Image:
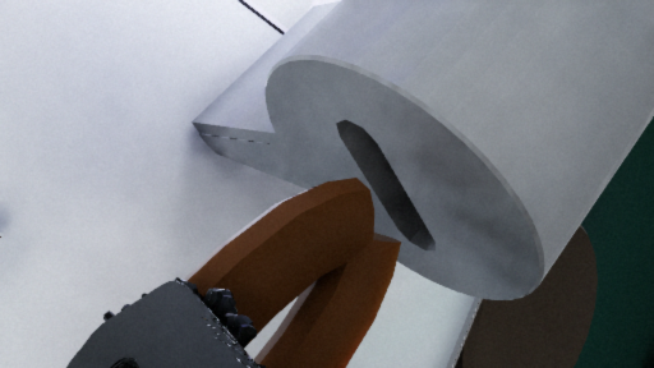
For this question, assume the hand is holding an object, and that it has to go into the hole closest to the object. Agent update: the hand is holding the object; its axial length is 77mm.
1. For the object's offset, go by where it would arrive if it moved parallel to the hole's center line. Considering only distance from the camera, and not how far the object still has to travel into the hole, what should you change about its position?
Move it farther from the camera

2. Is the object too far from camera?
No

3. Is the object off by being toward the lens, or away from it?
Toward the lens, 9.1 mm.
